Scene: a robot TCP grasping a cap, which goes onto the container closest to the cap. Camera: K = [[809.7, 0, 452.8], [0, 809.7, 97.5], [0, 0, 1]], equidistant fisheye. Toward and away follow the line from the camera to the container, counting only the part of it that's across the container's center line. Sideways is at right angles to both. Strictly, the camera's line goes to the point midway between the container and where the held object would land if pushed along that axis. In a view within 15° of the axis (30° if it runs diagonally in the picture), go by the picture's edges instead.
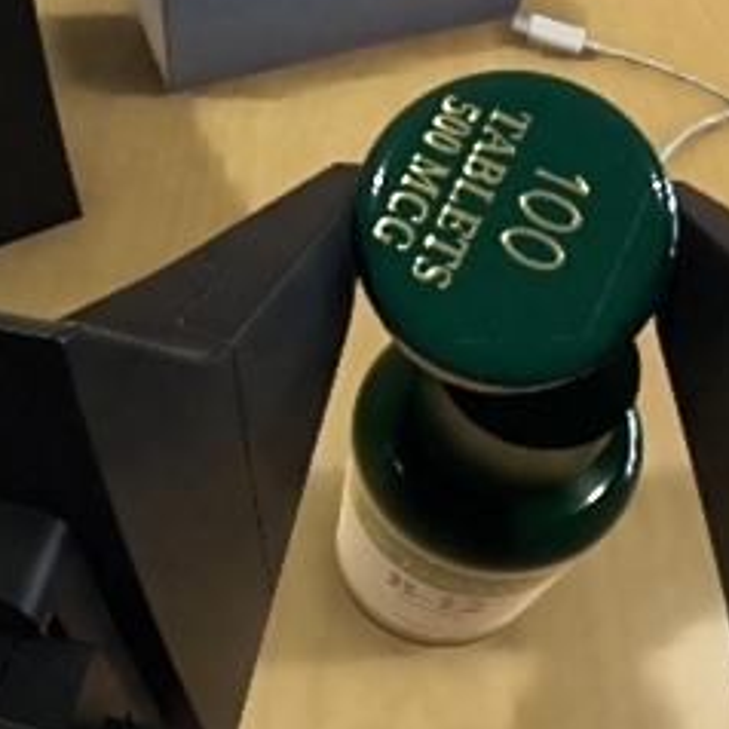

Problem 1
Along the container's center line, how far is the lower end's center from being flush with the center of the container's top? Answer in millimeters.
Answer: 12 mm

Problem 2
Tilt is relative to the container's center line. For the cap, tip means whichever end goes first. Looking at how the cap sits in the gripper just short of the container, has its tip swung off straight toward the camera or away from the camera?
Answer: Its tip has swung 25.6° away from the camera.

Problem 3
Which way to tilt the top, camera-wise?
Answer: Away from the camera.

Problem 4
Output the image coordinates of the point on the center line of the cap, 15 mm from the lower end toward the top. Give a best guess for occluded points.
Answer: (516, 222)

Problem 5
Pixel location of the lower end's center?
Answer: (505, 250)

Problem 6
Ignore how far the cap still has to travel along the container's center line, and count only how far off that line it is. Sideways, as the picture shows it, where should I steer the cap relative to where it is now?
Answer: Further right

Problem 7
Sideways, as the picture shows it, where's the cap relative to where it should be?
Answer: Too far left

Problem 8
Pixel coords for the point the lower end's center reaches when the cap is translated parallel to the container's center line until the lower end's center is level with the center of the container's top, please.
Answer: (489, 298)

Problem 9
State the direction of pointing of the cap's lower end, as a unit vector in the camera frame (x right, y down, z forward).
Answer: [-0.02, 0.41, 0.91]

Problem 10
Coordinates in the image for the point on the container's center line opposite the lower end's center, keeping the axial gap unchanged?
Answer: (561, 308)

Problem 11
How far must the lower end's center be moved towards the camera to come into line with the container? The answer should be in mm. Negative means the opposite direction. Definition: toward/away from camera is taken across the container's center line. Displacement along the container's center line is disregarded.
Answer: +6

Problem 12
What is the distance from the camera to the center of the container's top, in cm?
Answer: 11.8 cm

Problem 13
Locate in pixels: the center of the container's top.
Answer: (540, 353)

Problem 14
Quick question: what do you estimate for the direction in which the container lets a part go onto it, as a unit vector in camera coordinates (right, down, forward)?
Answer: [-0.16, 0.74, 0.65]
